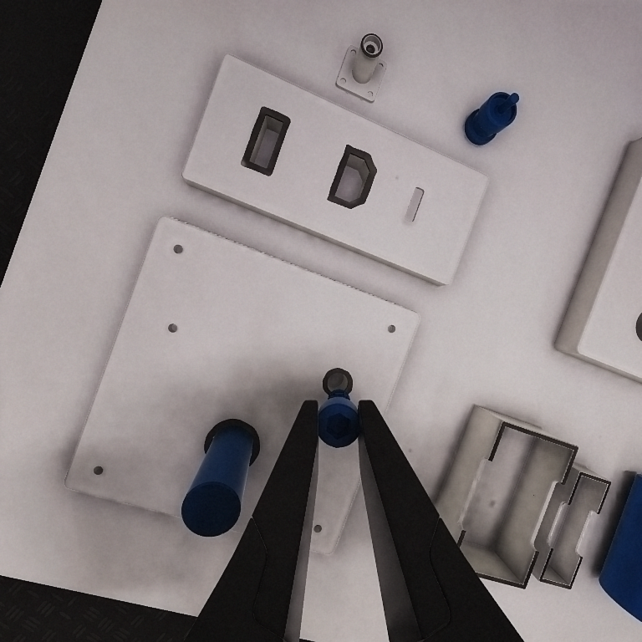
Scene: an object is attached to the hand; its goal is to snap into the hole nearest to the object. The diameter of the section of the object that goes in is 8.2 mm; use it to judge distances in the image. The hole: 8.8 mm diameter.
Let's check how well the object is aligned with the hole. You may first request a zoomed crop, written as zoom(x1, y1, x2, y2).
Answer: zoom(290, 340, 390, 440)
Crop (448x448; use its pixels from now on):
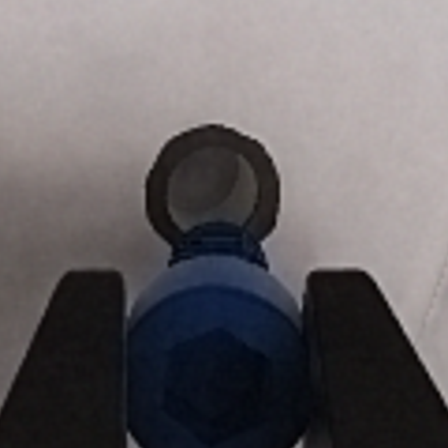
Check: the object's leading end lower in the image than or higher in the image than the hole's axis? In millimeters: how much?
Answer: lower, 2.9 mm
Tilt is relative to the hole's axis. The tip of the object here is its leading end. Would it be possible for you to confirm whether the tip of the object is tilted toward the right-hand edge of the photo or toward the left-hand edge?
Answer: It is tilted toward the right-hand edge.
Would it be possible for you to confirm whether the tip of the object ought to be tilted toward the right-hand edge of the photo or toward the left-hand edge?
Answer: It ought to be tilted toward the left-hand edge.
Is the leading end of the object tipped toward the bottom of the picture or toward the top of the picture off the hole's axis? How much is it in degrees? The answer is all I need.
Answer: down, 2.2 deg
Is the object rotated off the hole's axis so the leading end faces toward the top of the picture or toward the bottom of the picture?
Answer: down
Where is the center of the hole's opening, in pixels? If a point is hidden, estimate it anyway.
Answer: (213, 194)
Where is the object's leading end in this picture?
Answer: (218, 268)
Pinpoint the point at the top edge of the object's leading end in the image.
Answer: (218, 218)
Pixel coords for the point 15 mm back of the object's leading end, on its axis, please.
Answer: (216, 323)
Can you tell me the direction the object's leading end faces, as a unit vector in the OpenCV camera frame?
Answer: [0.06, -0.02, 1.00]
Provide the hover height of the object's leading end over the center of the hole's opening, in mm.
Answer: 12.9 mm
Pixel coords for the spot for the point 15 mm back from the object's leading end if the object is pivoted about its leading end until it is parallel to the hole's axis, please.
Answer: (255, 331)
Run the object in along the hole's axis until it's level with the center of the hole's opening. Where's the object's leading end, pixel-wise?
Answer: (192, 225)
